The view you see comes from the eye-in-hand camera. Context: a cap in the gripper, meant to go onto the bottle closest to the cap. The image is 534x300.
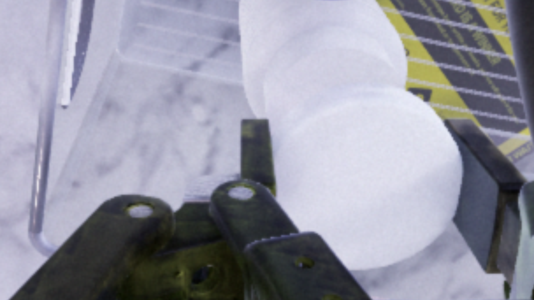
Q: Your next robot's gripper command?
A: Tilt the cap's rear end 2.5° further from the camera, pivoting on its leading end. Then guide it straight on.
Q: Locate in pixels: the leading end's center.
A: [356, 167]
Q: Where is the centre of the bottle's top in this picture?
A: [337, 113]
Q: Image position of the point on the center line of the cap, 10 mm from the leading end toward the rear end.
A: [364, 189]
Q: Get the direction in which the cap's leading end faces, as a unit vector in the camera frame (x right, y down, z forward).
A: [-0.02, -0.43, 0.90]
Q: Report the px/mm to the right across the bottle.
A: 3.5
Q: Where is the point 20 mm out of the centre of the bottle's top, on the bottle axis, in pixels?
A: [349, 149]
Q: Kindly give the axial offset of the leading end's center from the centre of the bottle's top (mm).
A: 29.6 mm
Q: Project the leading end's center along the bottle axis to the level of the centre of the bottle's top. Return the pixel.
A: [337, 111]
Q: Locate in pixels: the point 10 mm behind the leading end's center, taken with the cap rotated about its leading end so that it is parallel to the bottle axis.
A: [364, 190]
